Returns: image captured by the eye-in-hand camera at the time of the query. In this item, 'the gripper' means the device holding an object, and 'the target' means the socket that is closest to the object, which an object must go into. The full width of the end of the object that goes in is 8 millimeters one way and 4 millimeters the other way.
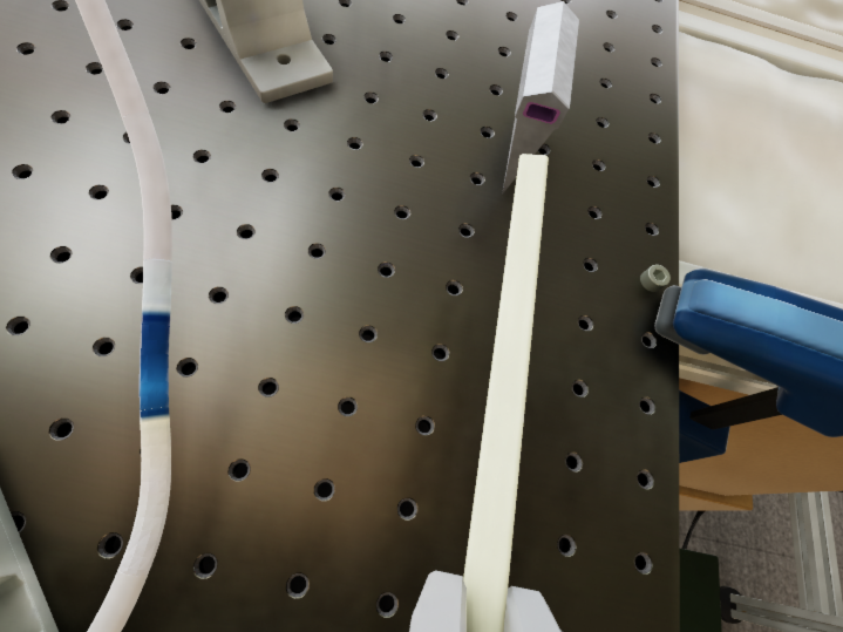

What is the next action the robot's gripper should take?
Swing the object's tail end 4 deg to the far side, pivoting on its leading end. Twist it 15 deg clockwise, as seen from its tail end. Move the object 9 mm to the far side. Then push it straight in.
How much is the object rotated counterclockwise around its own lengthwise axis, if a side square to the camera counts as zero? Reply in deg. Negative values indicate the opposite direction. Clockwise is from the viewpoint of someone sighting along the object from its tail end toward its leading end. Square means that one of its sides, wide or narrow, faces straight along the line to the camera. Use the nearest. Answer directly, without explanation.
0
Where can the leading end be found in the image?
(533, 158)
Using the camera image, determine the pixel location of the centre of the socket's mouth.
(541, 113)
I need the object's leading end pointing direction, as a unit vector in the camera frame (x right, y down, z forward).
[0.18, -0.87, 0.46]
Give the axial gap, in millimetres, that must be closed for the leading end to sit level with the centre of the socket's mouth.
27 mm
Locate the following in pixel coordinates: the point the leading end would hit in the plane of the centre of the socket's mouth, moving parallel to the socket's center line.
(543, 90)
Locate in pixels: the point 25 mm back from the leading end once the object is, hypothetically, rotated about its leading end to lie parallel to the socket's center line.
(523, 231)
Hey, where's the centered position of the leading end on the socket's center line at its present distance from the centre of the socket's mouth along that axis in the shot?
(532, 179)
